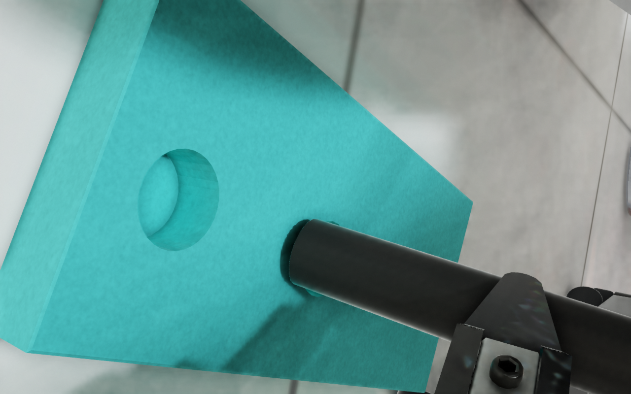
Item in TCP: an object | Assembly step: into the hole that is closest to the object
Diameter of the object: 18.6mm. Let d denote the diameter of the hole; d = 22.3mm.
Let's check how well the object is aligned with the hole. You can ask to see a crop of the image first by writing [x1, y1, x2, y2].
[170, 44, 520, 394]
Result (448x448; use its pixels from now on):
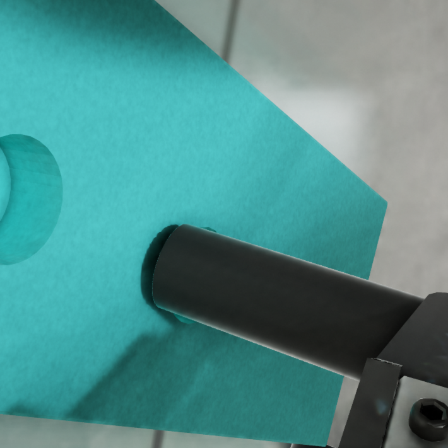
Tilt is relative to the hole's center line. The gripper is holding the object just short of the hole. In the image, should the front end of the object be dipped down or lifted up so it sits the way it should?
down
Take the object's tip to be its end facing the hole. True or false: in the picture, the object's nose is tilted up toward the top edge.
True
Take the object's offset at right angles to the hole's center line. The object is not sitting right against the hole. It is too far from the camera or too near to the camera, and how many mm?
Too near to the camera, by 13.5 mm.
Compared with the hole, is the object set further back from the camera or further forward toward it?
Further forward
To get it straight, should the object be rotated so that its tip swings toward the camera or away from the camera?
Away from the camera
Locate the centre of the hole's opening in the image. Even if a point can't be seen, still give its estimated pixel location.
(198,275)
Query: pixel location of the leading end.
(174,265)
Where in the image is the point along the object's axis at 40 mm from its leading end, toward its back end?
(356,328)
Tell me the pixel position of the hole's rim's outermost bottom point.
(186,323)
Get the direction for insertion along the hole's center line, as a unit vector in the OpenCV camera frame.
[-0.79, -0.13, 0.60]
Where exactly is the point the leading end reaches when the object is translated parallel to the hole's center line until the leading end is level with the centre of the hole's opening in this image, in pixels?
(164,263)
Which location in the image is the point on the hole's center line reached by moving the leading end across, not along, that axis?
(207,277)
